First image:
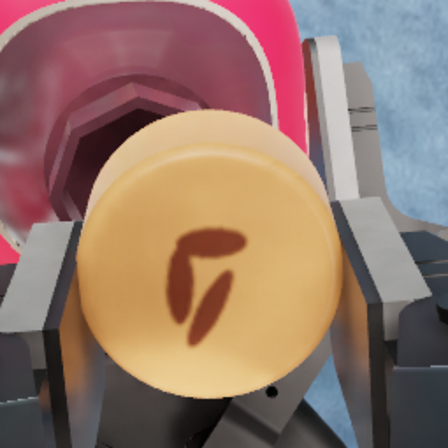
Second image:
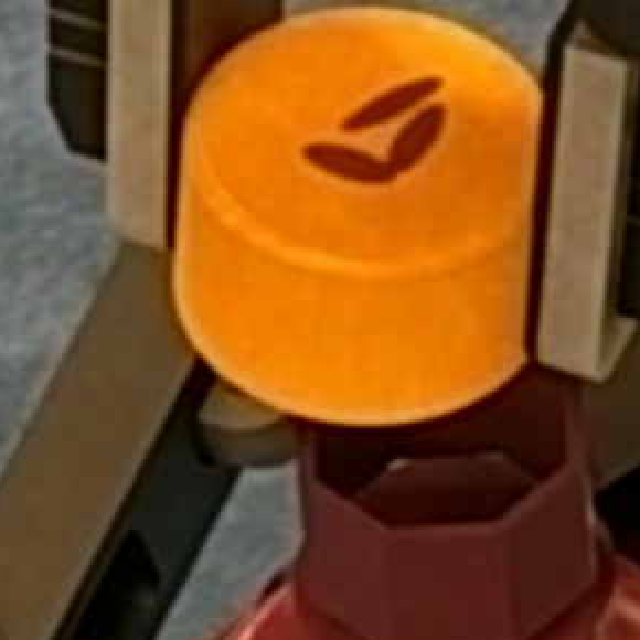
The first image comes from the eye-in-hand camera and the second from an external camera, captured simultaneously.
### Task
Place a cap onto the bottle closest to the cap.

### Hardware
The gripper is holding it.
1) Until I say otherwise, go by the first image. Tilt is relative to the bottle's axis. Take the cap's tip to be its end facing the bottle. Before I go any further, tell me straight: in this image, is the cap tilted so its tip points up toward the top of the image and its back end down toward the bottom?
Yes

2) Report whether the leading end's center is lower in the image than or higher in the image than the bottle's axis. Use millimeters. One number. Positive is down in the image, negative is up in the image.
+2.5

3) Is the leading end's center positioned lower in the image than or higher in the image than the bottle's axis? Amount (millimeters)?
lower, 2.5 mm

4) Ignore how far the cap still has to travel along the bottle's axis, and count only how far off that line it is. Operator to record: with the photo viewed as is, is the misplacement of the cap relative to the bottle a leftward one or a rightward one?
Rightward

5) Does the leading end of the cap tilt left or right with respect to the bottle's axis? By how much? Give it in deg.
right, 6°

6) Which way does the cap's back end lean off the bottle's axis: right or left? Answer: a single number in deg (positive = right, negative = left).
-6
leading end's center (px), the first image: [209, 229]
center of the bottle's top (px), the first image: [145, 191]
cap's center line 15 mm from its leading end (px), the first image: [209, 268]
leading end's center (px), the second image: [362, 289]
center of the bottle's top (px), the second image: [439, 432]
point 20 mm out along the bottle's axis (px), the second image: [422, 260]
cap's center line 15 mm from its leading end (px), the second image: [370, 158]
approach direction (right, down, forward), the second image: [0.09, 0.70, 0.71]
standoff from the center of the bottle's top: 11.6 mm
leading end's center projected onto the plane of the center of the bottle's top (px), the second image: [373, 388]
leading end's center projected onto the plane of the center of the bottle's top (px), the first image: [199, 207]

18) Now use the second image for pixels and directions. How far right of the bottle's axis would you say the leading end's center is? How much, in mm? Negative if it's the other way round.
-5.0
